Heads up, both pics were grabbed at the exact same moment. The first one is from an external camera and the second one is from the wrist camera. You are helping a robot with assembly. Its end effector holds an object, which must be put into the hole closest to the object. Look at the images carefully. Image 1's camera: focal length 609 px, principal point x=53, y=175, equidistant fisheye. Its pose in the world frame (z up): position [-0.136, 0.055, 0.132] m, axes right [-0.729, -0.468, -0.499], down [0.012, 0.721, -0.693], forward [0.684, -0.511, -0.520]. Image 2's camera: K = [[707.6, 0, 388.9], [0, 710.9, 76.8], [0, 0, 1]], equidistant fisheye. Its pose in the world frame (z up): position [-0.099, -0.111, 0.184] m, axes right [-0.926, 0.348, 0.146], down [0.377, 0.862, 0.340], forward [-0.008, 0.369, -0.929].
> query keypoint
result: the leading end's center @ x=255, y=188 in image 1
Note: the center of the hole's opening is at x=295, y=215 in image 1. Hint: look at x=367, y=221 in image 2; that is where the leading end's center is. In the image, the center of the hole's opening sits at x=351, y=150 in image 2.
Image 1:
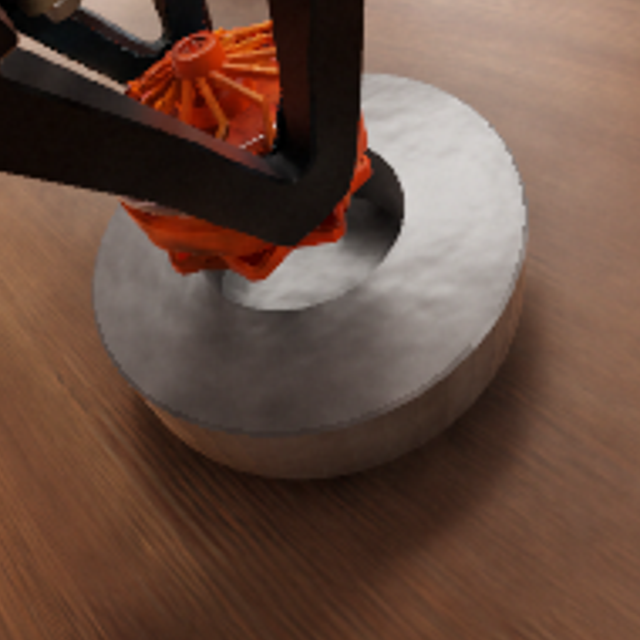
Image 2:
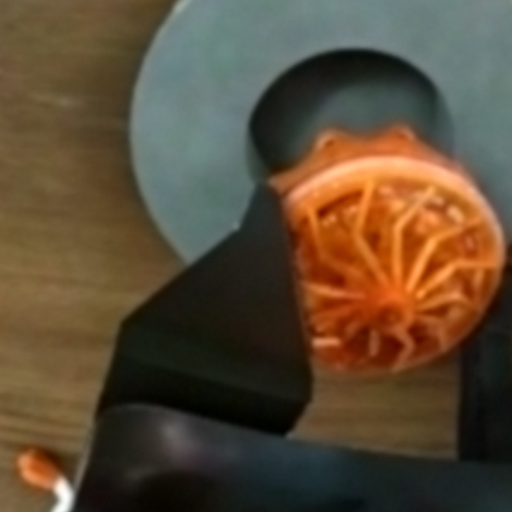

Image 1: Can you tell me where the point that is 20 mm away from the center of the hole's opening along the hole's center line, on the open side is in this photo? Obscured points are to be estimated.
x=272, y=154
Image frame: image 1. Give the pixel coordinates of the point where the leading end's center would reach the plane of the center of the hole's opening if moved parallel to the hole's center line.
x=279, y=245
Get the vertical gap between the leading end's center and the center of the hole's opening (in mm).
19.3
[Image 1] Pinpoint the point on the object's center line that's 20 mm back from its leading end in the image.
x=224, y=115
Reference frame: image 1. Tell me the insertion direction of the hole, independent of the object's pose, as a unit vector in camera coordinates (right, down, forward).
[0.50, 0.69, 0.52]
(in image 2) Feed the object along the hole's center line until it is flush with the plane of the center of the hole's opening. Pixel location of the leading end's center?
x=358, y=182
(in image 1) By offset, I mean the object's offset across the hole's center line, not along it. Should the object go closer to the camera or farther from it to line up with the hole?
Farther
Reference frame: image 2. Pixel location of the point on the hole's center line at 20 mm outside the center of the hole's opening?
x=359, y=188
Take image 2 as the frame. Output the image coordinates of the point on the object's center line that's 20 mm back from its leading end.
x=379, y=270
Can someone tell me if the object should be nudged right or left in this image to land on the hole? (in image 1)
It should be nudged right.
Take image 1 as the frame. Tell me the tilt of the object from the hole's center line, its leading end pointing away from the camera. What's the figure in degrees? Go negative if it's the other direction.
-1
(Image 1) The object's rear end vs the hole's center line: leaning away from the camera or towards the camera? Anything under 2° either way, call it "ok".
ok
